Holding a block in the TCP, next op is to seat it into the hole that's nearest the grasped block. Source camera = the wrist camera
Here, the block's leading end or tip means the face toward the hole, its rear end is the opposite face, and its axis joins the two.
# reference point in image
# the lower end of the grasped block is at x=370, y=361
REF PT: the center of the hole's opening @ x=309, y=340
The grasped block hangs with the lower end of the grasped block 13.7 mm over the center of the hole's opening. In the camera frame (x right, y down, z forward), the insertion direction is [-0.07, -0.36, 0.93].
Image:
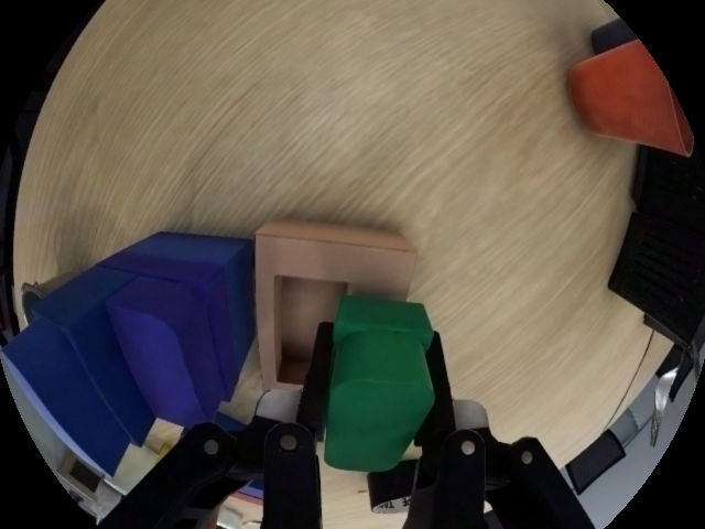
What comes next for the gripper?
Tilt the block's rear end 7° right, pivoting on its leading end. Shift the block 27.1 mm left and 1.9 mm towards the camera. Then guide it straight in.

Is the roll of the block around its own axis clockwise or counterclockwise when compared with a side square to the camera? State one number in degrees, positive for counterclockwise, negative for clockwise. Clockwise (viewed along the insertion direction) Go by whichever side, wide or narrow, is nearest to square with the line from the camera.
-9
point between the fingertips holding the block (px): x=376, y=343
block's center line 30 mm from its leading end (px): x=370, y=418
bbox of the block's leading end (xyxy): [329, 293, 424, 406]
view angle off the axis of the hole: 39°
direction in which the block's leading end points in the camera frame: [0.05, -0.36, 0.93]
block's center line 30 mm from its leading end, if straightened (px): x=381, y=418
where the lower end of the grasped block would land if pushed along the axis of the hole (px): x=366, y=341
